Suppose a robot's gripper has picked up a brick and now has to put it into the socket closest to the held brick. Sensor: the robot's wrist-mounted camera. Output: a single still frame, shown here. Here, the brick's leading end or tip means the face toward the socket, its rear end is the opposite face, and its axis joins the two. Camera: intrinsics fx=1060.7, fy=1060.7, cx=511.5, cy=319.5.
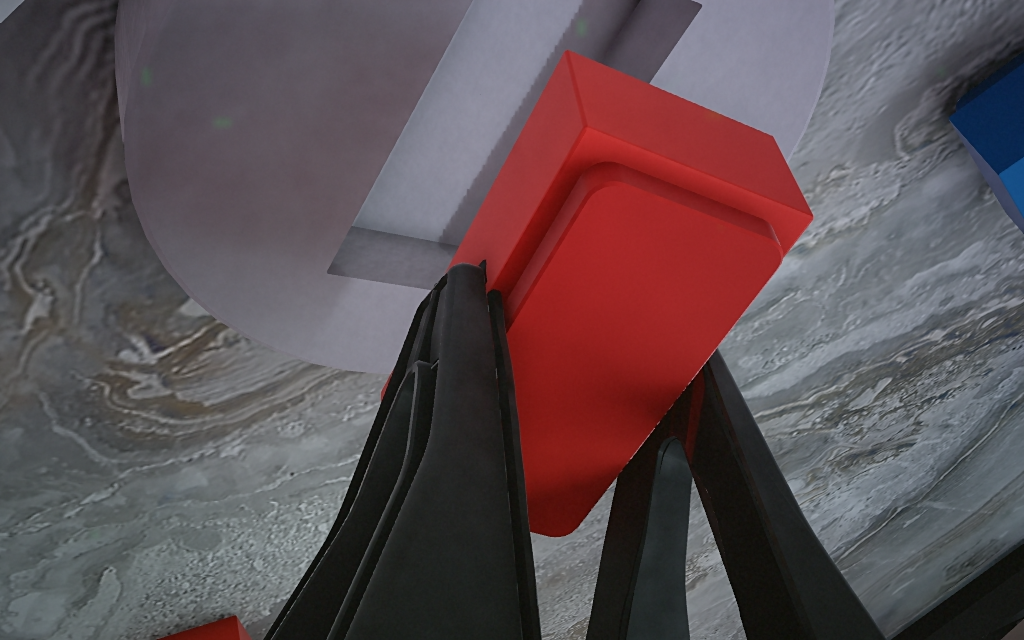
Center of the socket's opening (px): [504, 146]
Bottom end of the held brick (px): [561, 274]
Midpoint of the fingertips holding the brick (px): [569, 321]
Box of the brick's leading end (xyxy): [380, 47, 774, 442]
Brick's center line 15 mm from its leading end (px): [573, 342]
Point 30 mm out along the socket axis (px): [562, 274]
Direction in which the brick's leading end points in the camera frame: [-0.07, -0.64, 0.76]

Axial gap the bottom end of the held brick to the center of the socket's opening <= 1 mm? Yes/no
No
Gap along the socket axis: 0.031 m
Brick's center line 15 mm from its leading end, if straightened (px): [596, 351]
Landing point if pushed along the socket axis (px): [500, 140]

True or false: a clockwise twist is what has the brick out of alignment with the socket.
False

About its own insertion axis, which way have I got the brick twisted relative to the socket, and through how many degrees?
Counterclockwise, through 2 degrees.

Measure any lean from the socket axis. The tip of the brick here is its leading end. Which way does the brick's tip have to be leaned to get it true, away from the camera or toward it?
Toward

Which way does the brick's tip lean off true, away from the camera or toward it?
Away

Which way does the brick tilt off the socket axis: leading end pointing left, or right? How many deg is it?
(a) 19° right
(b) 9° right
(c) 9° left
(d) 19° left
b

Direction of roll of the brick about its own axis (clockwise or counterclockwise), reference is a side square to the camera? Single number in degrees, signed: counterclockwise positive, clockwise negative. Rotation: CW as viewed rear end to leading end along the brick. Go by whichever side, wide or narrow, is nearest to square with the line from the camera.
-35

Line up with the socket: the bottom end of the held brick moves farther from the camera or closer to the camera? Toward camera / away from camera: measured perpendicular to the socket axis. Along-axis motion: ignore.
Farther
